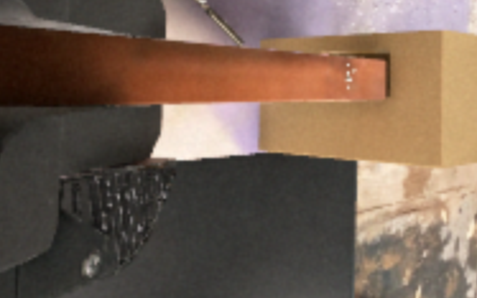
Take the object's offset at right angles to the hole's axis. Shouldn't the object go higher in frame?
Yes

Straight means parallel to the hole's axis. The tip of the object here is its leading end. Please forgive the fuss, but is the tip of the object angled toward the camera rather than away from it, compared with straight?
No
